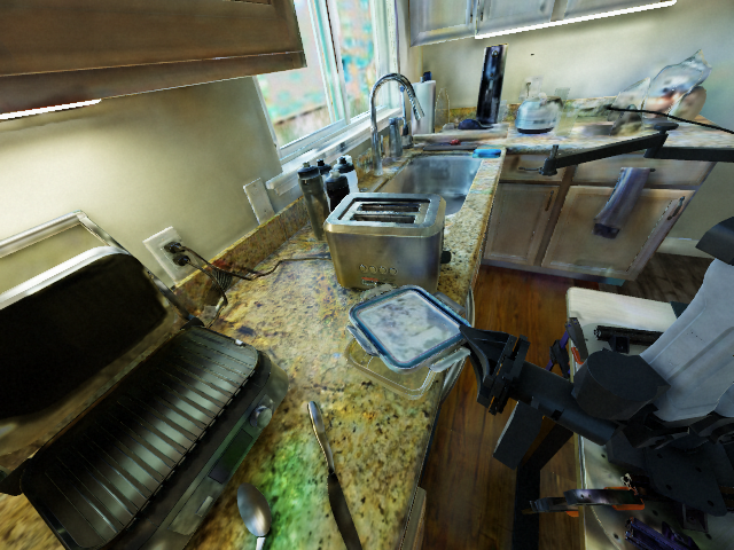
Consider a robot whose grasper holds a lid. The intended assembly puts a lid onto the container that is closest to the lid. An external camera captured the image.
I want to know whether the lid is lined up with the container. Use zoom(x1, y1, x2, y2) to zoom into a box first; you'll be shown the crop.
zoom(300, 230, 550, 480)
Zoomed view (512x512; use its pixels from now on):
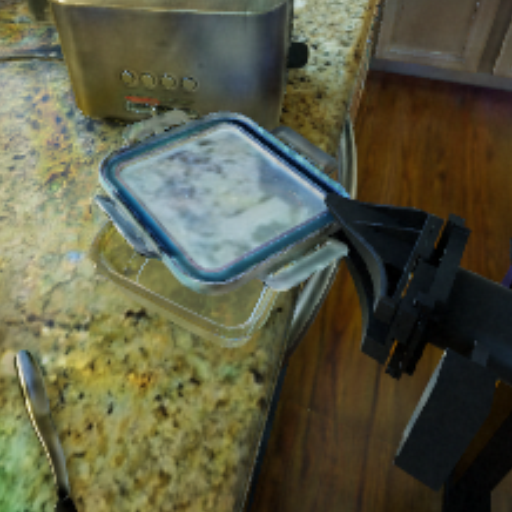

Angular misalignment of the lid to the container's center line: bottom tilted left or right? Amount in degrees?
7 deg left

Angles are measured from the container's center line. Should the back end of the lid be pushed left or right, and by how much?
Left, 7°

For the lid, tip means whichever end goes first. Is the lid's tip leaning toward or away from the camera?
It's leaning toward the camera.

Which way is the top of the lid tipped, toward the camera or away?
away
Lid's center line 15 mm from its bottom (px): x=220, y=179
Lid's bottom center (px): x=219, y=191

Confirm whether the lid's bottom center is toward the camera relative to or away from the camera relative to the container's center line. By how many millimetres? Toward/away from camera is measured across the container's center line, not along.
Unclear from this view: probably between 14.0 mm away and 25.0 mm away. I'd look again from closer, or from another side.
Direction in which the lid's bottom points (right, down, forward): [0.01, 0.84, 0.54]
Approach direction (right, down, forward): [0.13, 0.76, 0.63]
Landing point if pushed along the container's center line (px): x=220, y=208
